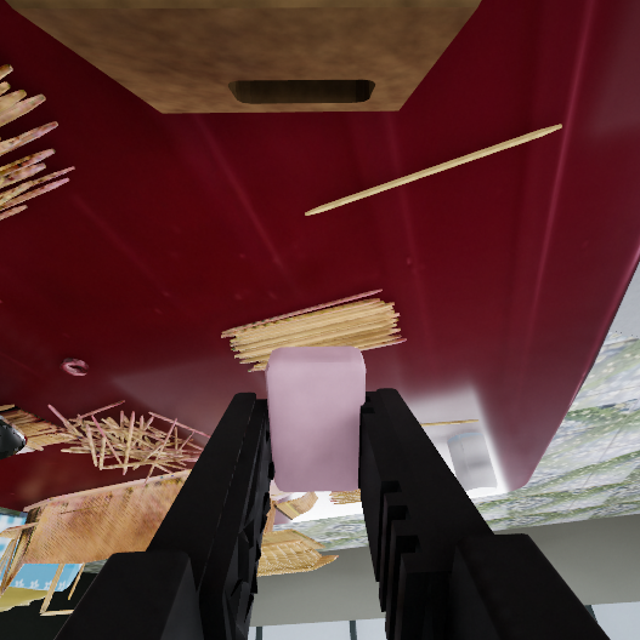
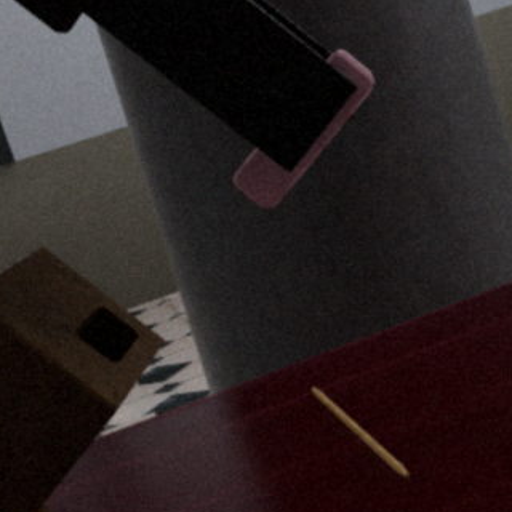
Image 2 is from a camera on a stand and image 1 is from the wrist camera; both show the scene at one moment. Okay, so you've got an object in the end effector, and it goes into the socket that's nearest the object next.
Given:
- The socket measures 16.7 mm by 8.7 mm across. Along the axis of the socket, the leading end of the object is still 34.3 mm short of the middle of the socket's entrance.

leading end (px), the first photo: [315, 351]
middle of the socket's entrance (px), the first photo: [302, 92]
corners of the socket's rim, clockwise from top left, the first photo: [224, 80], [378, 79], [367, 102], [239, 104]
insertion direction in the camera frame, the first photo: [-0.02, -0.93, -0.36]
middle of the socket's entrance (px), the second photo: [108, 333]
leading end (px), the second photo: [253, 190]
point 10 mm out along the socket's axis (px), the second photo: [142, 288]
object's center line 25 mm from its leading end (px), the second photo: [354, 67]
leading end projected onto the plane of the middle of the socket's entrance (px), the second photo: [130, 348]
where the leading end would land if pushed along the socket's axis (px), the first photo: [307, 103]

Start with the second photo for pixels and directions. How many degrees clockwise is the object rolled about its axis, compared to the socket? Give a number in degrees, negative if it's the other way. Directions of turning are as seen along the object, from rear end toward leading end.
-1

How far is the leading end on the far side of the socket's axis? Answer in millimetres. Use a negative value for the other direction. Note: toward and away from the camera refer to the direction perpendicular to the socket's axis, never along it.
+0.5

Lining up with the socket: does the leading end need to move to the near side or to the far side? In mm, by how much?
near side, 0.5 mm

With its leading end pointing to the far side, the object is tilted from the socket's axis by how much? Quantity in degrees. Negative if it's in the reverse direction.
0

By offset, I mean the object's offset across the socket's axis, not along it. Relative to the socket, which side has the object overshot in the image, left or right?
Right

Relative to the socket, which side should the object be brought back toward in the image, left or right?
Left

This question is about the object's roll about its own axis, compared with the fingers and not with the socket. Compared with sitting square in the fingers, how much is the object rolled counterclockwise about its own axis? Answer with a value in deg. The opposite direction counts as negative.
+2

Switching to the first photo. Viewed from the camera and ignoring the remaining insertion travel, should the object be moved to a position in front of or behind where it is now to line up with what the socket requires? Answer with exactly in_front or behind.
in_front

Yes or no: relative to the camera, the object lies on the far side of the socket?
Yes

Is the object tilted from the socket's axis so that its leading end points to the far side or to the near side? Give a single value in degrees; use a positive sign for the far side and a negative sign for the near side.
-1

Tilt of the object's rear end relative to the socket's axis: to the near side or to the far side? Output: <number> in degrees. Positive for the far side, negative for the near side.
+1
